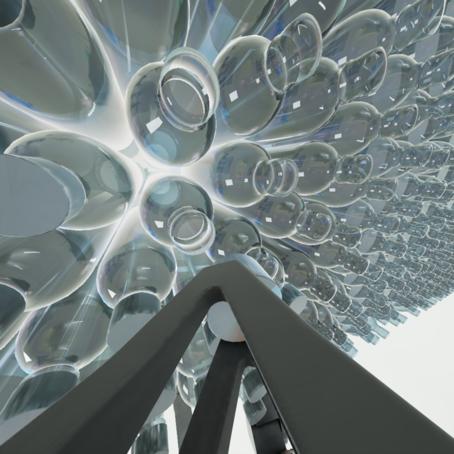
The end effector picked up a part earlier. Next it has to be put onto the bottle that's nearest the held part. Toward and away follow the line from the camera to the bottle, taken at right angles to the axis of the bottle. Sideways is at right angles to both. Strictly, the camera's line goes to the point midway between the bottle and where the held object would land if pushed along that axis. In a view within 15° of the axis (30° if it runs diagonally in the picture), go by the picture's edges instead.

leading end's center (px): (233, 281)
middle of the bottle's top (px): (195, 235)
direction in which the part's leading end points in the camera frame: [-0.25, -0.28, 0.93]
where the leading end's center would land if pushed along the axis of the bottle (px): (210, 251)

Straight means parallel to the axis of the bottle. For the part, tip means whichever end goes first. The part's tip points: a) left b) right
b

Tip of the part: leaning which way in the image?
Right

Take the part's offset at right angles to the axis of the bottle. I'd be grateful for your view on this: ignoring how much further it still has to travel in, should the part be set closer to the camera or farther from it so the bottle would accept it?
closer

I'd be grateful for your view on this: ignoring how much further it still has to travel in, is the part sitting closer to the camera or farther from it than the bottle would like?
farther

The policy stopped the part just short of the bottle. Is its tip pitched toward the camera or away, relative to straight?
Its tip is pitched away from the camera.

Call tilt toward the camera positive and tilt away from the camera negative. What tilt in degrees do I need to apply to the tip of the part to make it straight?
+8°
